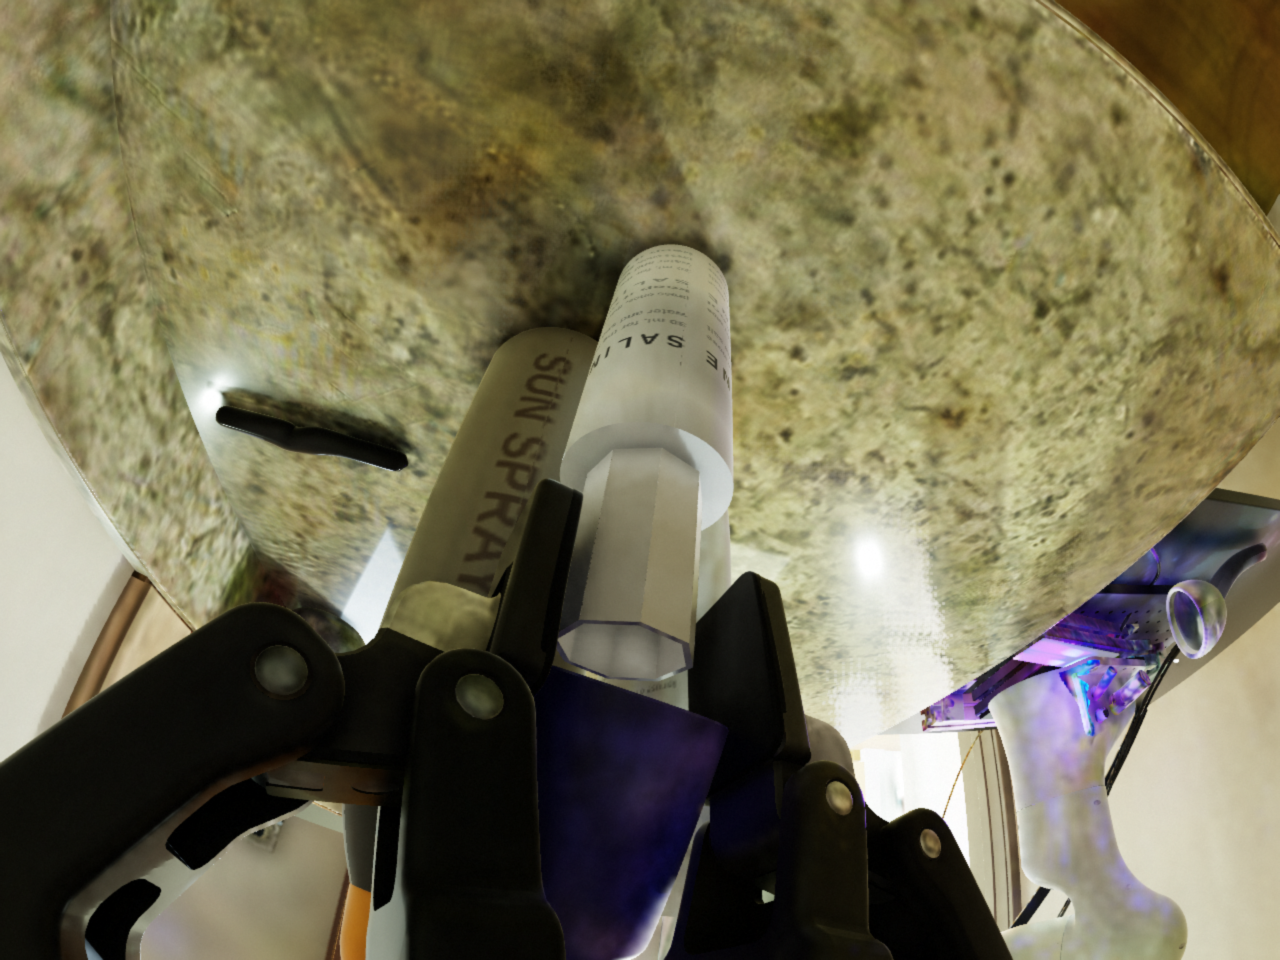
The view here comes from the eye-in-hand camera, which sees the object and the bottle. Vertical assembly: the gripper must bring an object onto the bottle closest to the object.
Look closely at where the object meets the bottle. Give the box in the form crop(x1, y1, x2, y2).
crop(380, 460, 860, 940)
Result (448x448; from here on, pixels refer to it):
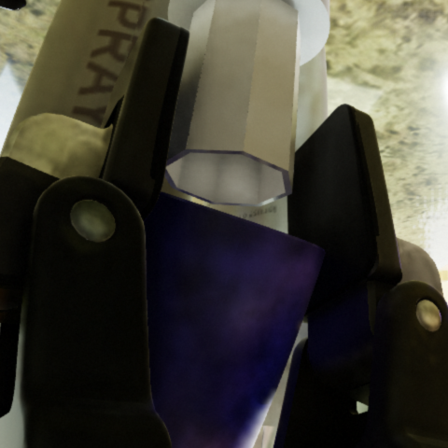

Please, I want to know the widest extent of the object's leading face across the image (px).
214 px

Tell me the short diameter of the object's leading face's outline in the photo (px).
13 px

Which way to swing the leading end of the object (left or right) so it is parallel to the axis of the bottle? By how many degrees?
left, 11 degrees

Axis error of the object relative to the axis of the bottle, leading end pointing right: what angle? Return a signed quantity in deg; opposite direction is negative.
11

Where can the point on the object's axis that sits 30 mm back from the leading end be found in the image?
[164, 383]

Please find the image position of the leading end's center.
[223, 219]

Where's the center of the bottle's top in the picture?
[225, 180]

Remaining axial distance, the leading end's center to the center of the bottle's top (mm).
7 mm

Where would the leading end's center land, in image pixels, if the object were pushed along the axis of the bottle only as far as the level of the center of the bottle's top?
[228, 180]

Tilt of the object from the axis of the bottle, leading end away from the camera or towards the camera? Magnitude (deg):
towards, 17 degrees

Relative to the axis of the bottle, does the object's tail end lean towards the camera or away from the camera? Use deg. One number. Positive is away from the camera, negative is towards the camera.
17

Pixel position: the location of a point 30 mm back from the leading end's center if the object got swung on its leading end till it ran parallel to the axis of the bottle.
[197, 398]

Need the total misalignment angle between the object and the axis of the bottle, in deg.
20 degrees
